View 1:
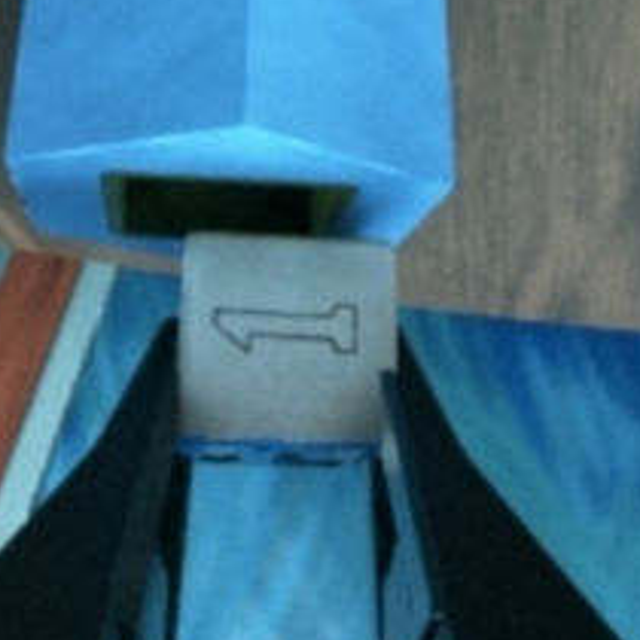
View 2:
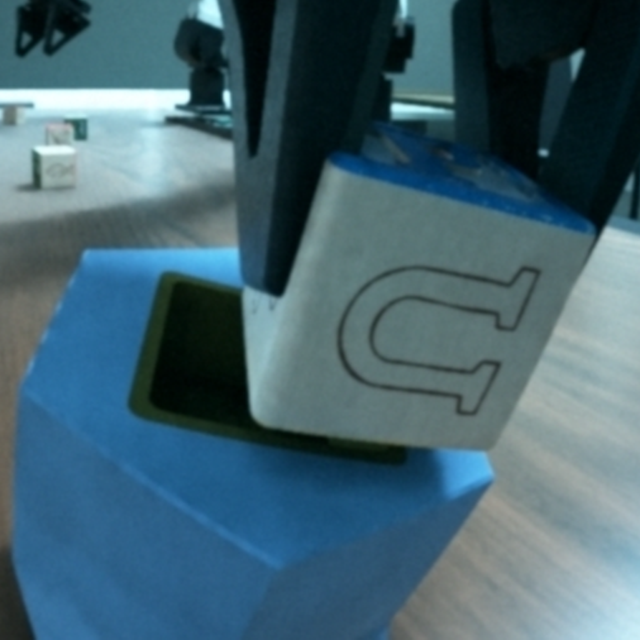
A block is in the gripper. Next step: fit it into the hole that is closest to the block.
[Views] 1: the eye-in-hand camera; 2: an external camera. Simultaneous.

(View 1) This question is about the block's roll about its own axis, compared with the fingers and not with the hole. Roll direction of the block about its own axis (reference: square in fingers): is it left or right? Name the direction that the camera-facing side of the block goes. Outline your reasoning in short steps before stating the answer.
Across its leading end, its midline runs from [185, 259] to [377, 268]
Square in the fingers, that would run from [185, 262] to [378, 266]
So it's rolled about 5° right
Answer: right
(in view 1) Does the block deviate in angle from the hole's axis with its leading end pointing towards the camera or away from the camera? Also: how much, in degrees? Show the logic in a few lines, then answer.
If it were straight, the block would be seen about 77° from end-on
It's seen about 73° from end-on
Its rear end leans 77 - 73 = 4° towards the camera, so its leading end points away from the camera
Answer: away, 4 deg
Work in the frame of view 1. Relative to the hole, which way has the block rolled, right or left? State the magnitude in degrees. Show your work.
Across its leading end, its midline runs from [185, 259] to [377, 268]
Matched to the hole, that would run from [185, 258] to [376, 269]
So it's rolled about 2° left
Answer: left, 2 deg
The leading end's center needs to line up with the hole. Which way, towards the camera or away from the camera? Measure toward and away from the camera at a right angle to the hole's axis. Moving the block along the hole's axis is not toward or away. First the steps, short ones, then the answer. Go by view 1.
View 1: leading end at [282, 264], hole at [223, 213]
View 2: leading end at [356, 372], hole at [269, 359]
Let g be the gap along the axis, d the offset away from view 1's camera, and s the offset to the right in view 1
s ≈ 9.4 mm
In view 1 it looks 7.7 mm out along the axis: 0.96 g + 0.28 d - 0.01 s = 7.7
In view 2 it looks 2.0 mm out along the axis: 0.82 g - 0.55 d + 0.18 s = 2.0
Solving: g = 5.8 mm, d = 8.0 mm
Answer: towards
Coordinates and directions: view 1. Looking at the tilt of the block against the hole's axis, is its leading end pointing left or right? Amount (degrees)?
0 deg
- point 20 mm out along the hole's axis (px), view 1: [217, 344]
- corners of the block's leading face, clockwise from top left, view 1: [185, 227], [397, 238], [360, 294], [185, 286]
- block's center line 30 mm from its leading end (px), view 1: [277, 454]
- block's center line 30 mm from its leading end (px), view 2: [435, 160]
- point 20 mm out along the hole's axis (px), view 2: [312, 238]
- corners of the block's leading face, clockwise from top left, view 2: [240, 296], [427, 333], [497, 457], [249, 428]
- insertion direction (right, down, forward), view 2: [-0.30, 0.90, 0.30]
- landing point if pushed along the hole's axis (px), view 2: [342, 404]
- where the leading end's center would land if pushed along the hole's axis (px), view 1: [282, 229]
